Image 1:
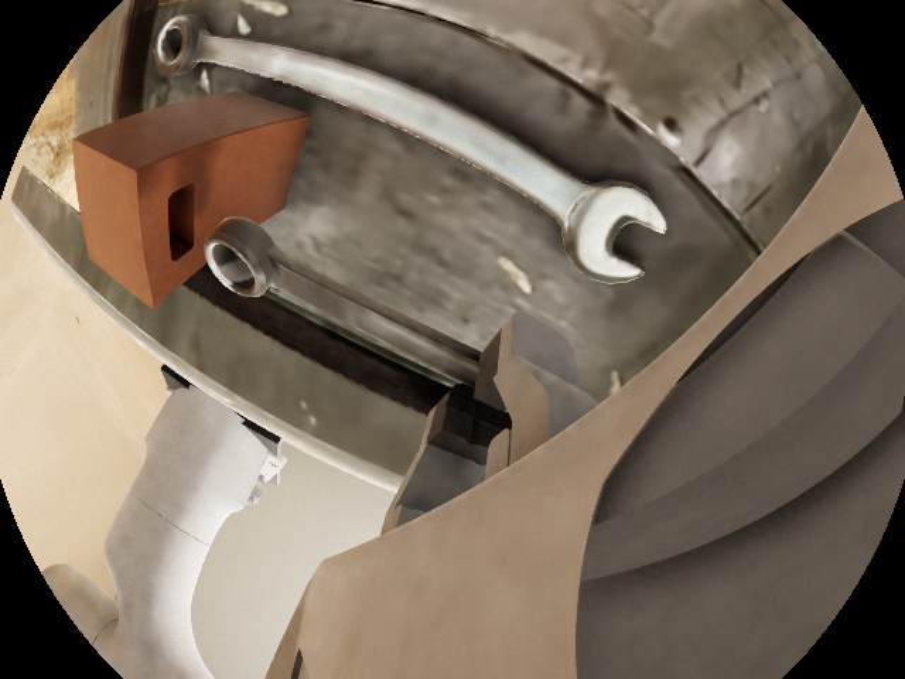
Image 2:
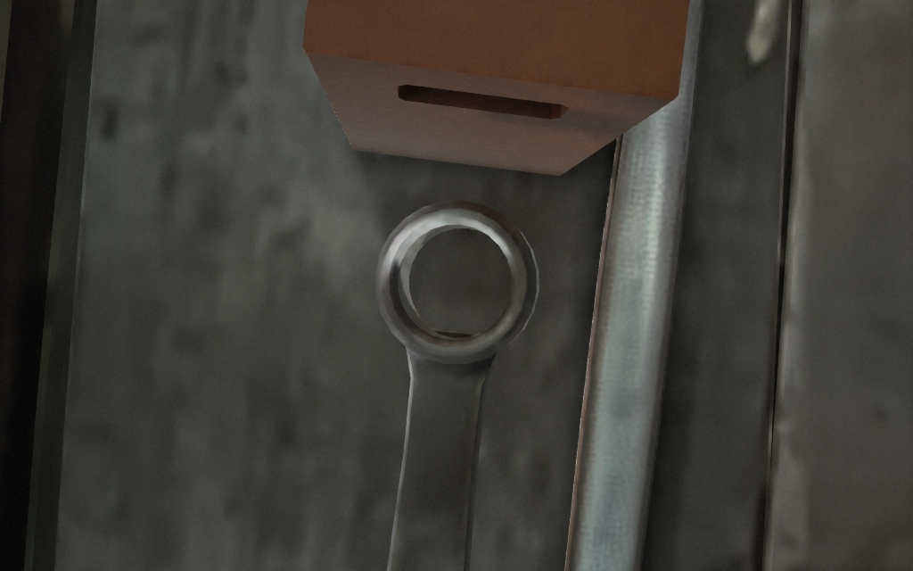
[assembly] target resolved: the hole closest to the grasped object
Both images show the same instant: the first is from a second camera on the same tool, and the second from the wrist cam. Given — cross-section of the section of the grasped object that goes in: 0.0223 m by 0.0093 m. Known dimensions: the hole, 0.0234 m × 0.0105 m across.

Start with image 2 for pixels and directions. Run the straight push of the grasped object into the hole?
No. Roll the grasped object 11.6° clockwise, as seen from its tail end. Then push it straight in.
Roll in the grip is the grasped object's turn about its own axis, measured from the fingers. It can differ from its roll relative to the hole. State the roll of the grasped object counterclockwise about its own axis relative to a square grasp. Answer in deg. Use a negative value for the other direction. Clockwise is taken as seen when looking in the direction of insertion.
13.0
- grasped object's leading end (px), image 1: (212, 242)
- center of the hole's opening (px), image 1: (181, 223)
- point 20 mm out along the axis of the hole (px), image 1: (227, 249)
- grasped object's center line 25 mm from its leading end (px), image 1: (281, 279)
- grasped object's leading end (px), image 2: (466, 202)
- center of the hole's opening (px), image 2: (481, 102)
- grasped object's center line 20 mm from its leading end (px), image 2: (451, 345)
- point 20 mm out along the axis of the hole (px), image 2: (464, 245)
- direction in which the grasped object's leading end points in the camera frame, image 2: [0.10, -0.99, -0.02]
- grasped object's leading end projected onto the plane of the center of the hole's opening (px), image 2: (478, 102)
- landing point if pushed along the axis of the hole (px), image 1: (181, 225)
